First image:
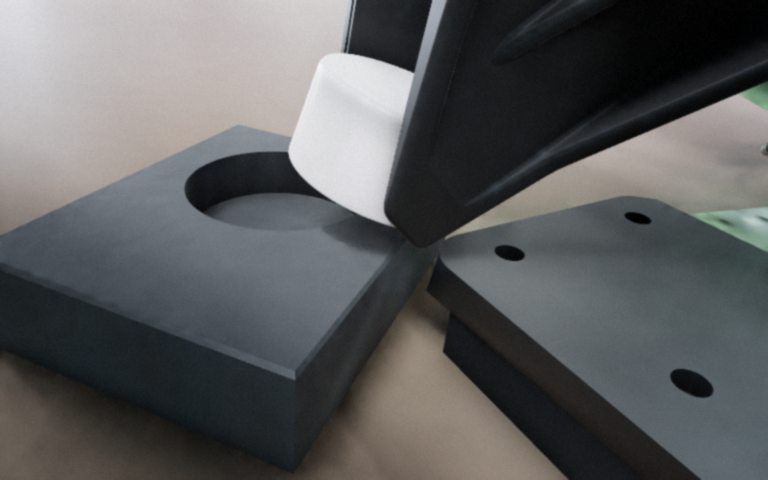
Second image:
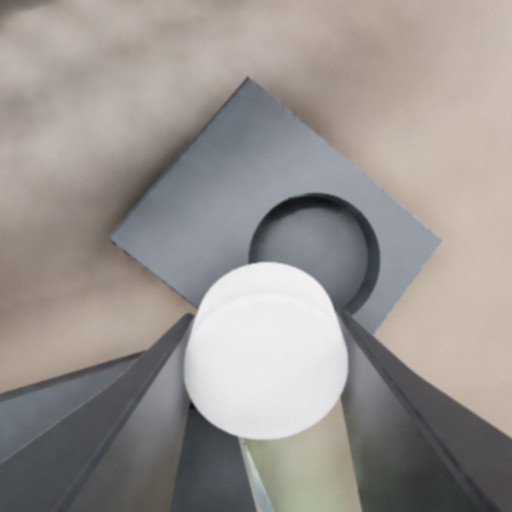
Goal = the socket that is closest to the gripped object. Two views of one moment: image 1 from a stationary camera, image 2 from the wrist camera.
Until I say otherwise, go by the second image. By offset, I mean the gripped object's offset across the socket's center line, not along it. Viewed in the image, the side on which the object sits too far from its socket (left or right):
Left

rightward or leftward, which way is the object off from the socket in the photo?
leftward

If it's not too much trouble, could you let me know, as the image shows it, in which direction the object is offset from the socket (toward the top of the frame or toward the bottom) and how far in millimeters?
Toward the bottom of the frame, 18.2 mm

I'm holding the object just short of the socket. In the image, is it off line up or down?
down

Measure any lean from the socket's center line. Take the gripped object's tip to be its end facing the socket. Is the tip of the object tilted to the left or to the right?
The tip is tilted to the right.

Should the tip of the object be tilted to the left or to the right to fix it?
The tip should be tilted to the left.

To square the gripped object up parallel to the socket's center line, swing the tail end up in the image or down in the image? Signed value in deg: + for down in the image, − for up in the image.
-16

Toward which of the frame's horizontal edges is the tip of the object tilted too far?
Toward the top edge

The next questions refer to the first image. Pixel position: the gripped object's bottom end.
(378, 180)

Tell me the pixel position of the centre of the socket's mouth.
(280, 185)

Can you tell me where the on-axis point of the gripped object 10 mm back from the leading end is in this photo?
(396, 138)

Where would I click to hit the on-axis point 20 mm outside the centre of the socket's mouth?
(280, 100)

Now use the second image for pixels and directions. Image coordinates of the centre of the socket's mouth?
(315, 259)

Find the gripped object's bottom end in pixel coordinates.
(266, 327)

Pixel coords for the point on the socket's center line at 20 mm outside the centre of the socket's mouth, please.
(331, 265)

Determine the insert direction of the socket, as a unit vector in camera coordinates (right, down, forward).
[-0.13, 0.05, 0.99]

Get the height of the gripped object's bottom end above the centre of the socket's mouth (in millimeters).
7.8 mm

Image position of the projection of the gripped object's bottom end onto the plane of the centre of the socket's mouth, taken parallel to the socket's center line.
(264, 320)

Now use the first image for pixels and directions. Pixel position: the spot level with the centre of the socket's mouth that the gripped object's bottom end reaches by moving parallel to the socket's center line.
(375, 213)
